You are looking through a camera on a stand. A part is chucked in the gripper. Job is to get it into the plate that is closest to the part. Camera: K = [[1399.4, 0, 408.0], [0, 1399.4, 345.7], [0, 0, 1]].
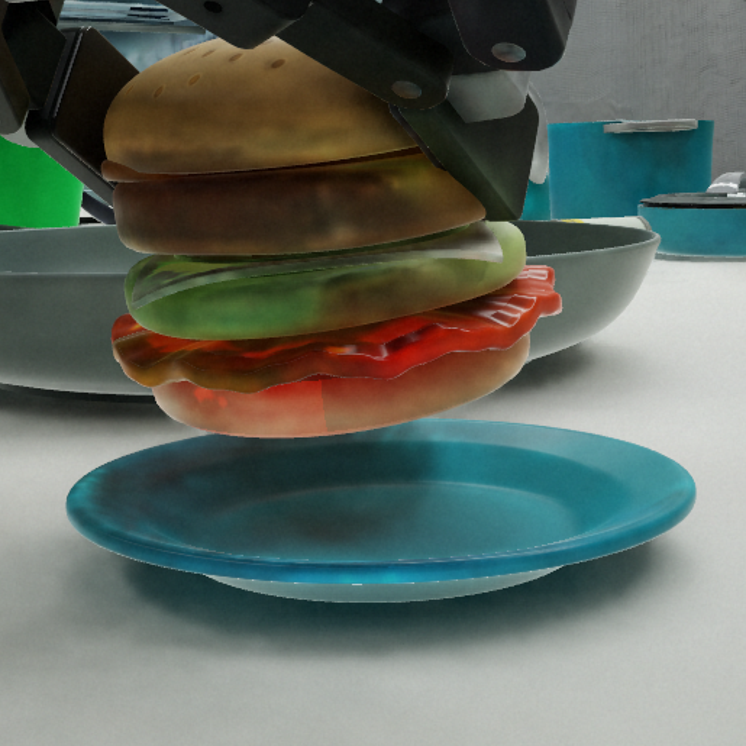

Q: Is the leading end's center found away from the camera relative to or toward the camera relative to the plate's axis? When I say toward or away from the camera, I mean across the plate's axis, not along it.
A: Away

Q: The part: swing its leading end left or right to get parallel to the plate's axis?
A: Left

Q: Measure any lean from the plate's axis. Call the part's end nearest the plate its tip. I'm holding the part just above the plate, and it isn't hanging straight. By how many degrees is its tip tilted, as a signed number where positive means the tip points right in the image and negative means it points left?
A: 5°

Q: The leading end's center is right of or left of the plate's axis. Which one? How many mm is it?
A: Left, 6.5 mm

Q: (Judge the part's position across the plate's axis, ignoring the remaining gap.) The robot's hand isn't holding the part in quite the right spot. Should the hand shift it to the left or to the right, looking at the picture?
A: It should shift it to the right.

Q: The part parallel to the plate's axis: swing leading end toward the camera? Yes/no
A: Yes

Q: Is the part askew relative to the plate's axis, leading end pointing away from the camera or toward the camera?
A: Away
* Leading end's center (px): (341, 389)
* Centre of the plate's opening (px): (381, 475)
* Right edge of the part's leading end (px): (517, 370)
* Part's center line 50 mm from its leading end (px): (308, 106)
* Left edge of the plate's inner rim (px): (93, 482)
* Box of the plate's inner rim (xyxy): [90, 420, 669, 556]
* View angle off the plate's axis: 77°
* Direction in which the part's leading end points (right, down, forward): [0.10, 0.97, 0.22]
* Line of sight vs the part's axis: 76°
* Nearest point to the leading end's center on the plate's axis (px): (380, 413)
